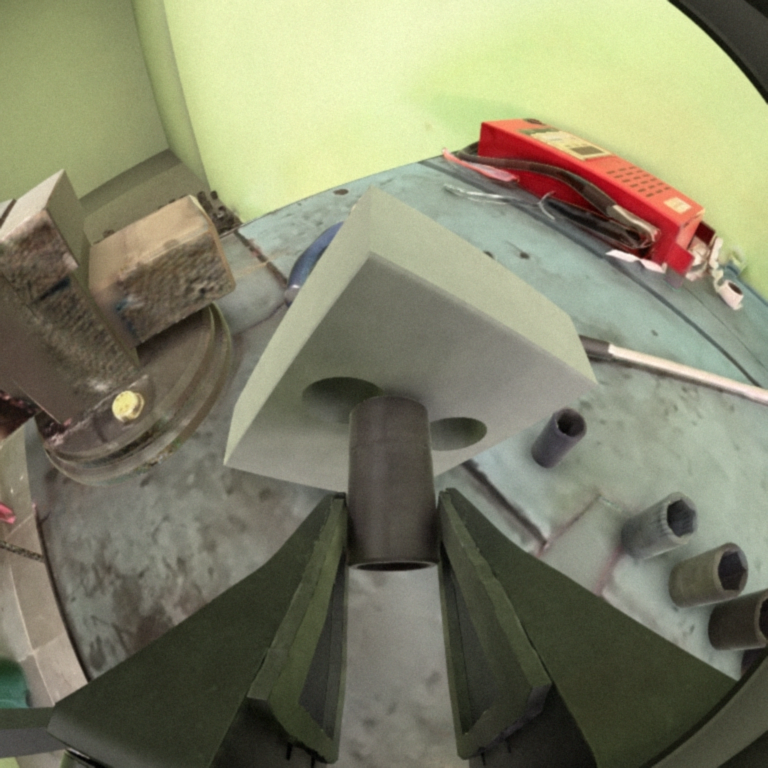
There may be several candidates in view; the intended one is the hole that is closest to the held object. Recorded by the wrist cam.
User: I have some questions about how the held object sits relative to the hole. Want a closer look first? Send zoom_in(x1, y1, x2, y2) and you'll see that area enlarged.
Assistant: zoom_in(220, 310, 550, 640)
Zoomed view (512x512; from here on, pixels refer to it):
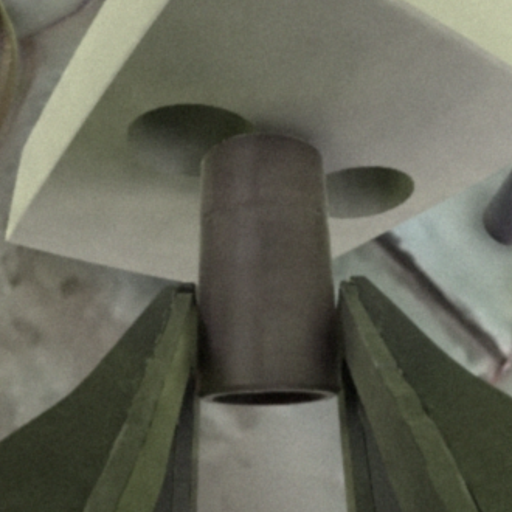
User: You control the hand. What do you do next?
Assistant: Shift the held object 12.5 mm left and 4.3 mm to the near side. Then guide it straight in.
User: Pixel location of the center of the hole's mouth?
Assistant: (193, 143)
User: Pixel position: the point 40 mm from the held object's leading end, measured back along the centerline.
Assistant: (268, 384)
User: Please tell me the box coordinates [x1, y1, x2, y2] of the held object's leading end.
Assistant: [201, 128, 323, 190]
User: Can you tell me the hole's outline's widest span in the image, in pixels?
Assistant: 136 px
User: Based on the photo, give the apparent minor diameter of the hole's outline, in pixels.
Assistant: 73 px
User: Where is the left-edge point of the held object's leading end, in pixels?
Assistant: (201, 161)
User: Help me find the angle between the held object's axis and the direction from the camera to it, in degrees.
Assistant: 60°
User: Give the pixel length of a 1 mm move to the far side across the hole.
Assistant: 3.0
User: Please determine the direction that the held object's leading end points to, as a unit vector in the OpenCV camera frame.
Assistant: [-0.02, -0.82, 0.58]
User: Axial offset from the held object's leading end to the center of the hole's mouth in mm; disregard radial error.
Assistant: 1.2 mm
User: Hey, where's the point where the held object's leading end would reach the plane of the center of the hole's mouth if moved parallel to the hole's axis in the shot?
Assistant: (262, 156)
